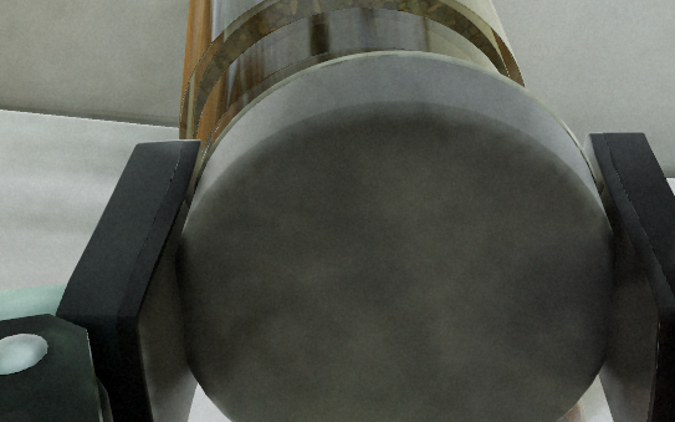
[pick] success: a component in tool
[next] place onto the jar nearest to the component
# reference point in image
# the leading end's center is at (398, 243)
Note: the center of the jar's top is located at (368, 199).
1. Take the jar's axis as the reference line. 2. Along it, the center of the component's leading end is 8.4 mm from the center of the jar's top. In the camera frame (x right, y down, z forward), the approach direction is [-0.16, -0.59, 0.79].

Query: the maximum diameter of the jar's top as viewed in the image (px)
344

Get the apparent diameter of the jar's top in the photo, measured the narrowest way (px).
274

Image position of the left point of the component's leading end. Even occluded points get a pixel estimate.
(193, 270)

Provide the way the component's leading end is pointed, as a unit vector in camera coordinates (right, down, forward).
[-0.07, -0.47, 0.88]

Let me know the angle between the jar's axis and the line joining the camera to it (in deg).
37

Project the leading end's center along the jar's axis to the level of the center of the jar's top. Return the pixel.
(390, 198)

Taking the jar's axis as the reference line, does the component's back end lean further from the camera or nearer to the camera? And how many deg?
9° nearer

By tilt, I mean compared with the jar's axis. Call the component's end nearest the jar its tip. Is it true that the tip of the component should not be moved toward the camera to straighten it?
No

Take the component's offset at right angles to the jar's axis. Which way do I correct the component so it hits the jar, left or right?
left

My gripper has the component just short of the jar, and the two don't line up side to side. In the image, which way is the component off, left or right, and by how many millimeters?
Right, 3 mm

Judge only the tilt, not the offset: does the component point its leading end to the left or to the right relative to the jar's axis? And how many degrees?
5° right

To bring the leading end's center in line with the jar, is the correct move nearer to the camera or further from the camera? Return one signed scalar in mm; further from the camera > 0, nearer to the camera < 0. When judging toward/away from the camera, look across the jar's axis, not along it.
0

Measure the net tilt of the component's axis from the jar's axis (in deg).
10
